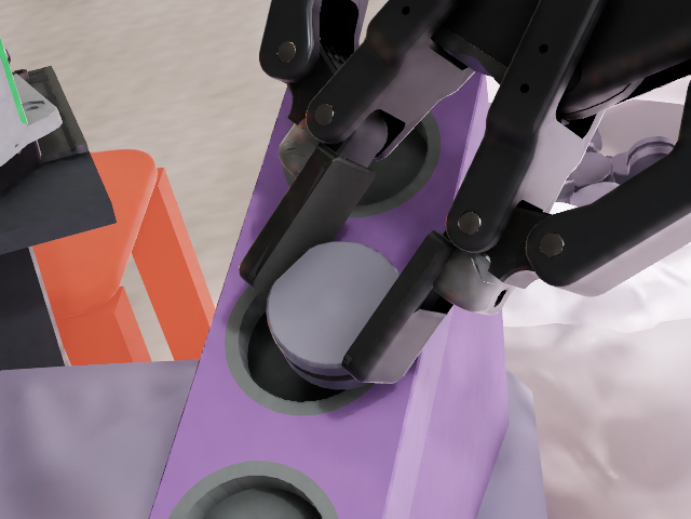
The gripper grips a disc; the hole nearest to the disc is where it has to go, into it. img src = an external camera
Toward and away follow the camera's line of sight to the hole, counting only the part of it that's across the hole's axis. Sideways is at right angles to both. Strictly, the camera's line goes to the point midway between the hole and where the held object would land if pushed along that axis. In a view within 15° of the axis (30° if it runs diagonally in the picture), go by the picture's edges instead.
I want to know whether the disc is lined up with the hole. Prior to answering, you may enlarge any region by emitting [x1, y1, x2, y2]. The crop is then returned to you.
[190, 110, 550, 470]
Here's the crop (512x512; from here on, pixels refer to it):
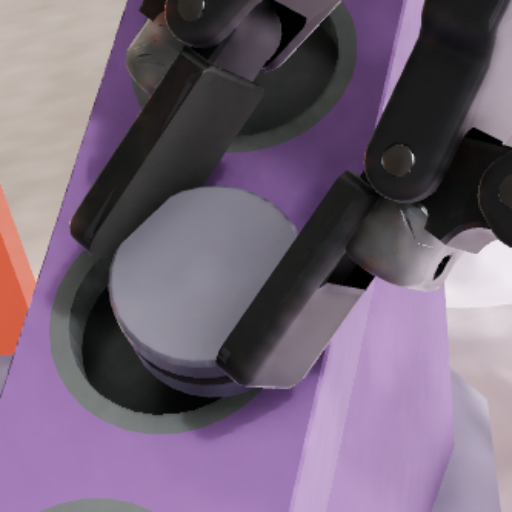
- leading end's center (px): x=221, y=311
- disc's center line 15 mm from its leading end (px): x=206, y=274
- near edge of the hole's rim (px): x=208, y=404
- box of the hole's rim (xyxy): [69, 224, 274, 414]
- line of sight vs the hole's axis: 28°
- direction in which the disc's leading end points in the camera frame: [0.16, 0.47, 0.87]
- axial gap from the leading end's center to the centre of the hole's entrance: 2.0 mm
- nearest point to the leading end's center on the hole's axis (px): x=168, y=311
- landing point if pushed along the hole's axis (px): x=223, y=315
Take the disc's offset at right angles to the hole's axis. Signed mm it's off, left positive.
-8.7 mm
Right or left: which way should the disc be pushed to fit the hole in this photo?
It should be pushed to the left.
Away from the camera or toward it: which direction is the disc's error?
Toward the camera.
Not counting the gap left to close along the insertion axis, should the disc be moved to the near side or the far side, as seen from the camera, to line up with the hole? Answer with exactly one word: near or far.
far
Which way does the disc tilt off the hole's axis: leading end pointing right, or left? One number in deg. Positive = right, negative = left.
0
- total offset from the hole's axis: 9.7 mm
